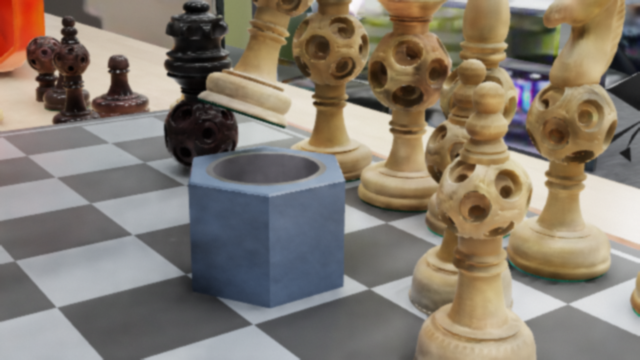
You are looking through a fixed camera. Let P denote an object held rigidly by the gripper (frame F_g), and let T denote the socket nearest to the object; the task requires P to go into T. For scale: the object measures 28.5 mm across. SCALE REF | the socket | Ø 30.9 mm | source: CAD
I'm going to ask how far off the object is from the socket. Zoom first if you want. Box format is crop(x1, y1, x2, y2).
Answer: crop(100, 0, 350, 250)
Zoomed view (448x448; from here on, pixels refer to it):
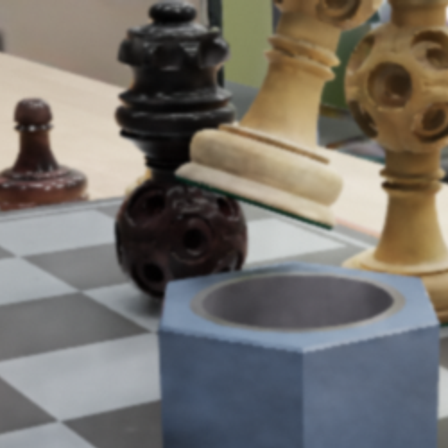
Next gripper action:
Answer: Swing the object's tail end 19° left and 13° closer to the camera, pivoting on its bottom. Move the object 7.1 mm right and 16.0 mm closer to the camera. Then slide it straight in.
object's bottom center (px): (253, 205)
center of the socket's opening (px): (297, 300)
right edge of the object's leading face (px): (334, 232)
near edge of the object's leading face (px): (258, 207)
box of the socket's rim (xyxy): [202, 275, 393, 328]
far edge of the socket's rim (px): (295, 274)
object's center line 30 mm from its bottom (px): (308, 37)
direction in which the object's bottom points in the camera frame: [-0.31, 0.95, 0.04]
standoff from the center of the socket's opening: 12.2 mm
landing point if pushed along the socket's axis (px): (255, 274)
